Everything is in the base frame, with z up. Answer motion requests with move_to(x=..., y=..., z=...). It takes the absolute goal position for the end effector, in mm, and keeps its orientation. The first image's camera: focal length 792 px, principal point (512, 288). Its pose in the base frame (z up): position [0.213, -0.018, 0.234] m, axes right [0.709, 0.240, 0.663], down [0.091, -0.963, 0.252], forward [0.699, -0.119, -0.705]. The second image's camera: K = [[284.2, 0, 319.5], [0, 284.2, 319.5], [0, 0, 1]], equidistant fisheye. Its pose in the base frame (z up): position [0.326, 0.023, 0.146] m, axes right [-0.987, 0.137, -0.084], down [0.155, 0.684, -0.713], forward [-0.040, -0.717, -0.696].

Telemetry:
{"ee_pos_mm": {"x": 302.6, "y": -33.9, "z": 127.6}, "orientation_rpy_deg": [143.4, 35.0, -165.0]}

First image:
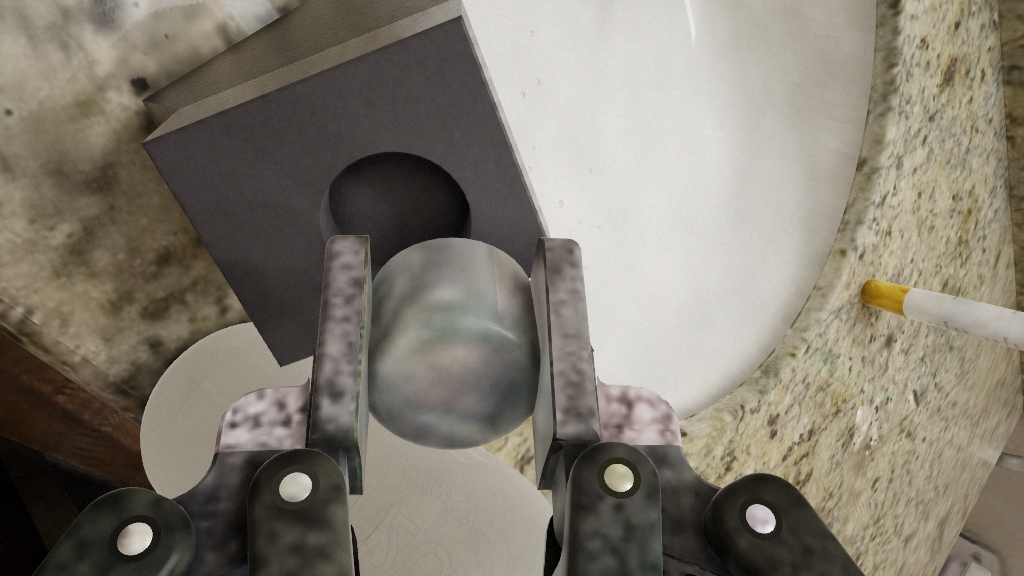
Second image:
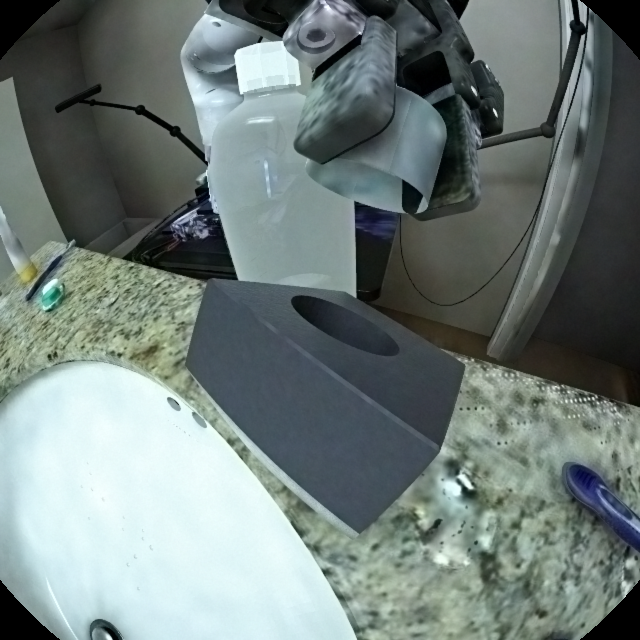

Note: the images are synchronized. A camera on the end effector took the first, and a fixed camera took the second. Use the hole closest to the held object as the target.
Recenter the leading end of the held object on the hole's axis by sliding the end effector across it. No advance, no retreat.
move_to(x=292.6, y=-35.0, z=120.5)
